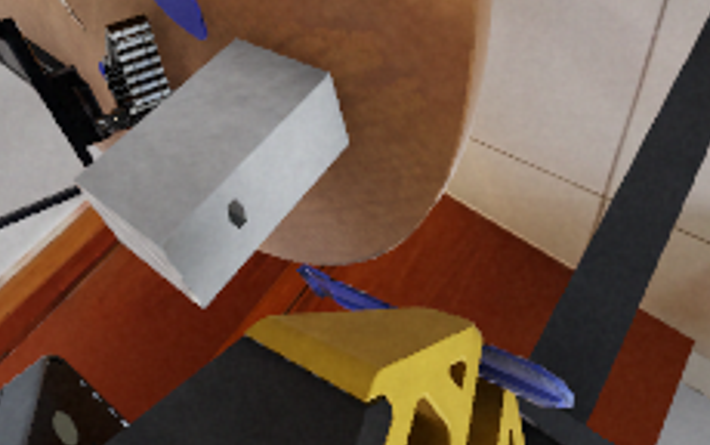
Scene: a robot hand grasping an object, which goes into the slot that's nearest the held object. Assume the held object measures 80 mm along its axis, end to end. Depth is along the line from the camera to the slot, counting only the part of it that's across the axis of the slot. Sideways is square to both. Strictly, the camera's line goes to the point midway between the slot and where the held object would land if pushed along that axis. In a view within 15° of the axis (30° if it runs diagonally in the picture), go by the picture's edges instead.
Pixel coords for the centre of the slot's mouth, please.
[236, 214]
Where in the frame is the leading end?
[310, 280]
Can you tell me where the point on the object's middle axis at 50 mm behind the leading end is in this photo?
[437, 340]
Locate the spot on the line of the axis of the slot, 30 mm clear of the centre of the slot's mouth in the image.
[307, 259]
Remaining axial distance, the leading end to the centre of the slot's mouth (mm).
33.9 mm
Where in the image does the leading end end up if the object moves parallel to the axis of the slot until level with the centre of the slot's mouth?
[229, 226]
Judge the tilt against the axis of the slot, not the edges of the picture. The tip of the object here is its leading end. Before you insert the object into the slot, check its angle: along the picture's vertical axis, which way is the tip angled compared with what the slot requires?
Down
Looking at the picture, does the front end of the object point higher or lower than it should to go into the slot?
lower
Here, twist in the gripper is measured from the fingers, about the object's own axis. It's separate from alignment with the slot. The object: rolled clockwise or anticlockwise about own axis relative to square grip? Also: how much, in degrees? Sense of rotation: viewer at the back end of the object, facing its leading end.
Hard to tell from this view: somewhere between 24 degrees clockwise and 10 degrees anticlockwise. I'd look again from closer, or from another side.
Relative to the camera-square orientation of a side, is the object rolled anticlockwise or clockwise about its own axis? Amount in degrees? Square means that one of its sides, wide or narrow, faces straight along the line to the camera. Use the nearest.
Can't tell exactly from this view: somewhere between 27 degrees clockwise and 7 degrees anticlockwise. I'd look again from closer, or from another side.
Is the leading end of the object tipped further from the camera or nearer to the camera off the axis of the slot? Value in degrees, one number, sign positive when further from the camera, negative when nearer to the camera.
27
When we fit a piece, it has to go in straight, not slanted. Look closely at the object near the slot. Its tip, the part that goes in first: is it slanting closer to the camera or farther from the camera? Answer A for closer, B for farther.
B
